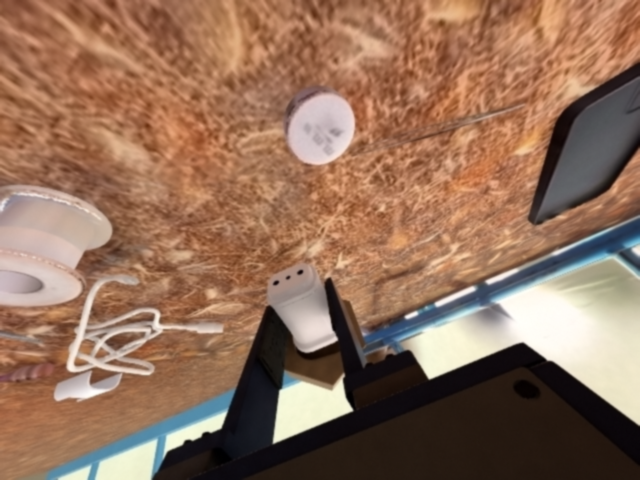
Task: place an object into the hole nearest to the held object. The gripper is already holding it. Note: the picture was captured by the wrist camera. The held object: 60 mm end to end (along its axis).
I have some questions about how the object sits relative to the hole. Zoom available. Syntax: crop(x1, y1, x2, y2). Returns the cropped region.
crop(230, 230, 370, 370)
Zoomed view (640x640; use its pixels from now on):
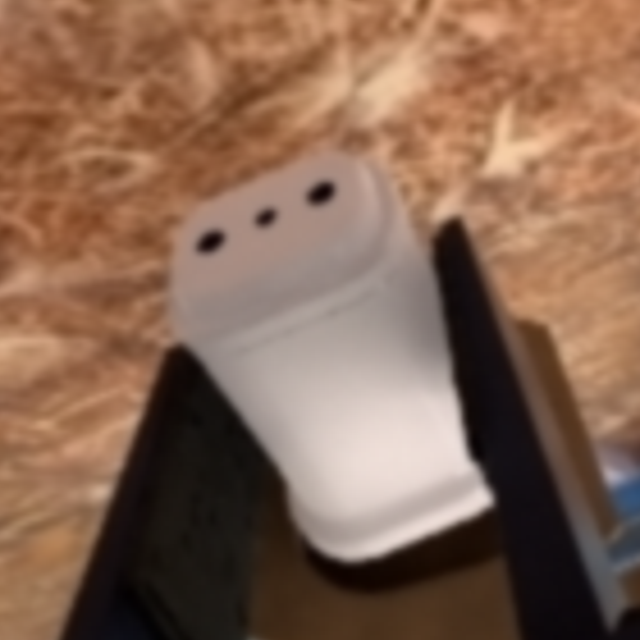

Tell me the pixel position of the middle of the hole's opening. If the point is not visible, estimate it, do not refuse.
(410, 466)

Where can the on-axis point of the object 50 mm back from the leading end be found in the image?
(292, 261)

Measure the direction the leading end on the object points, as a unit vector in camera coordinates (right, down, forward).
[0.36, 0.79, 0.50]

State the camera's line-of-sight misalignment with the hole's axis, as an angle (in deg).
17°

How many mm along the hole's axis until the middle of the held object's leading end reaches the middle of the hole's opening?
Can't tell exactly at this size: roughly 4 to 25 mm. A closer look would settle it.

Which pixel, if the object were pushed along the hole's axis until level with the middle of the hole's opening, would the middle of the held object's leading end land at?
(411, 467)

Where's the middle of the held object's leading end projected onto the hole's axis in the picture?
(409, 449)

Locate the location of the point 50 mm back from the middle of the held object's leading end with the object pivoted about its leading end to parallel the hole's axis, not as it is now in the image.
(403, 334)

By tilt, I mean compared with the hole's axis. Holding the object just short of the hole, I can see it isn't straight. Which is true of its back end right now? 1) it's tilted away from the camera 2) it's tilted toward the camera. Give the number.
1

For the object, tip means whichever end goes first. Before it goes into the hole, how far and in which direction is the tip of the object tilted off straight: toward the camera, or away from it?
19° toward the camera

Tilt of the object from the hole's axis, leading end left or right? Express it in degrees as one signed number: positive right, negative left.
19

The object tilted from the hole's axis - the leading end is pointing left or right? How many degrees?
Right, 19°

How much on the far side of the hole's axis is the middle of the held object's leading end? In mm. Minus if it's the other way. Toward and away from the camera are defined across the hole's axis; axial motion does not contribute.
-0.2
